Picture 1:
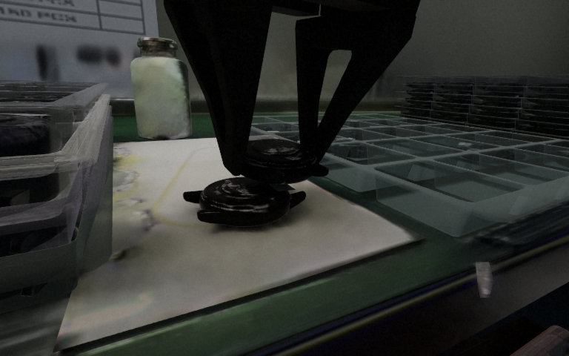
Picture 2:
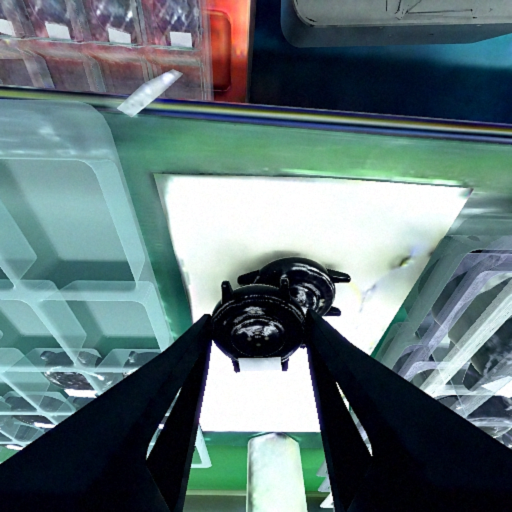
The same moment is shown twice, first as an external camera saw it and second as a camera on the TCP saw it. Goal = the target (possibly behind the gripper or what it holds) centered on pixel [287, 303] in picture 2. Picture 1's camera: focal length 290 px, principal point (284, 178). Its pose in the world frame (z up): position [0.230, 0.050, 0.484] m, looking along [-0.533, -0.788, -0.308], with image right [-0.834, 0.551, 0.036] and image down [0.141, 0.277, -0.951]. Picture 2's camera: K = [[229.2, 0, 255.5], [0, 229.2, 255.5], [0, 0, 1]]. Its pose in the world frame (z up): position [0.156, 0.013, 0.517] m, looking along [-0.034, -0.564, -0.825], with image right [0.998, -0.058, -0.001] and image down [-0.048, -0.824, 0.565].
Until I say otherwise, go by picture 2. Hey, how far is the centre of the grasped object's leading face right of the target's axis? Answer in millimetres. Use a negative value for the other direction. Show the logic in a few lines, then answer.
Leading end at (258, 319), target at (287, 303)
Gap along the axis ≈ 6.3 mm
Pushed straight on, it lands at (258, 309)
Its miss has a component of 30.0 px left
Scale that way ≈ 1.97 px/mm
Offset = 30.0 / 1.97 = 15.2 mm
Answer: -15.2
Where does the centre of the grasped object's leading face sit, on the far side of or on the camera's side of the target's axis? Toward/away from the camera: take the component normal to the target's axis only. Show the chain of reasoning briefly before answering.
Picture 2: leading end at (258, 319), target at (287, 303)
Picture 1: leading end at (273, 168), target at (251, 186)
Let g be the gap along the axis, d the offset away from picture 2's camera, and s the offset to the right in picture 2
s ≈ -15.2 mm
In picture 2 it looks 6.0 mm out along the axis: 0.73 g + 0.68 d + 0.06 s = 6.0
In picture 1 it looks 9.5 mm out along the axis: 0.94 g + 0.29 d - 0.17 s = 9.5
Solving: g = 6.3 mm, d = 3.4 mm
Answer: far side
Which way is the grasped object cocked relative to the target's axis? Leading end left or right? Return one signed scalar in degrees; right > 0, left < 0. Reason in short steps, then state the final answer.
Leading end at (258, 319)
10 mm back along its center line: (258, 335)
If it were straight, that would be at (258, 337)
The difference has a component of 0.0 px left
At about 2.19 px/mm, that's 0.0 / 2.19 = 0.0 mm
Its rear end leans asin(0.0 / 10) = 0° that way
Answer: 0
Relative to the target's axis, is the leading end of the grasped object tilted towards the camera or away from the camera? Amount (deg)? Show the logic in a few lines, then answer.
If it were straight, the grasped object would be seen about 50° from end-on
It's seen about 43° from end-on
Its rear end leans 50 - 43 = 7° towards the camera, so its leading end points away from the camera
Answer: away, 7 degrees
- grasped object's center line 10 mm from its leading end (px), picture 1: (275, 150)
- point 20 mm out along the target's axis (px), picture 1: (251, 146)
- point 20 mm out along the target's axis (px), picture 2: (292, 337)
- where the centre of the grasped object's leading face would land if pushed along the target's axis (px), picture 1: (273, 179)
